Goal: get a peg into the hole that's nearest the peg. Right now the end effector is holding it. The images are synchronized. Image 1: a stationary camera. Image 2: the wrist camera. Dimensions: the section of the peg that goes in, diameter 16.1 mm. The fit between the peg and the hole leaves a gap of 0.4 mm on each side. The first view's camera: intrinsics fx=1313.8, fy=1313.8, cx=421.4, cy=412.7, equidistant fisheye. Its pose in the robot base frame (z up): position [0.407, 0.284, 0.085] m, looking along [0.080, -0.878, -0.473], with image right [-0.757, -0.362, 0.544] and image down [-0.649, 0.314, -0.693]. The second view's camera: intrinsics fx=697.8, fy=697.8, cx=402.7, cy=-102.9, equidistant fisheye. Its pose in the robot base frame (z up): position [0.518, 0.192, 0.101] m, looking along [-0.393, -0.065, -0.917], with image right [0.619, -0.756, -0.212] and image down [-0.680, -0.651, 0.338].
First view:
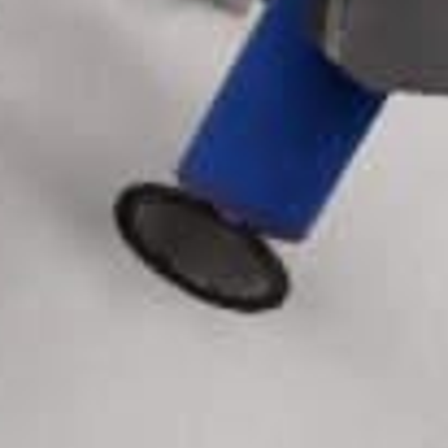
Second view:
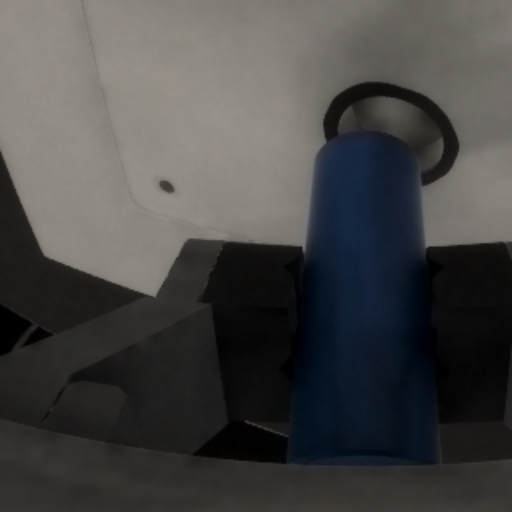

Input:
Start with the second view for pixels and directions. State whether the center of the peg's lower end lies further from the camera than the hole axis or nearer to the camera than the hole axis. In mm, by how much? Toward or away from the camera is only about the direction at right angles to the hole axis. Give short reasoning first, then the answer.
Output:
The second view: leading end at (366, 167), hole at (390, 139)
The first view: leading end at (238, 207), hole at (204, 245)
Let g be the gap along the axis, d the offset away from the second view's camera, and s the offset to the right in the second view
s ≈ -1.8 mm
In the second view it looks 5.3 mm out along the axis: 0.67 g + 0.74 d + 0.01 s = 5.3
In the first view it looks 1.0 mm across the axis (right is positive): 1.0 d - 0.07 s = 1.0
Solving: g = 7.0 mm, d = 0.9 mm
Final answer: 0.9 mm further
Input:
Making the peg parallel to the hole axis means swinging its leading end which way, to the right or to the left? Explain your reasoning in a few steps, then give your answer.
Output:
Leading end at (366, 167)
30 mm back along its center line: (365, 332)
If it were straight, that would be at (304, 322)
The difference has a component of 60.6 px to the right
At about 8.35 px/mm, that's 60.6 / 8.35 = 7.3 mm
Its back end leans asin(7.3 / 30) = 14° that way, so its leading end points to the left
Final answer: Right
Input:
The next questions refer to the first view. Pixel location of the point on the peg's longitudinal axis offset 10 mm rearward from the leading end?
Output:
(283, 126)
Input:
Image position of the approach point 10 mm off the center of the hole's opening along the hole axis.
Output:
(248, 175)
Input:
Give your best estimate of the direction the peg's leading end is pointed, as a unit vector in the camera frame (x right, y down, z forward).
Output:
[-0.50, 0.83, 0.27]
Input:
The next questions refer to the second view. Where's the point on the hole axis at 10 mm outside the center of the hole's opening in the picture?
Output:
(374, 181)
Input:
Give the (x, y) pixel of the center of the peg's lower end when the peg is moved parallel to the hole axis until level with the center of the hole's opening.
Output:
(377, 139)
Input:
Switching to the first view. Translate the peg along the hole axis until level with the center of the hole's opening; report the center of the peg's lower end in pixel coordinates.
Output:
(207, 256)
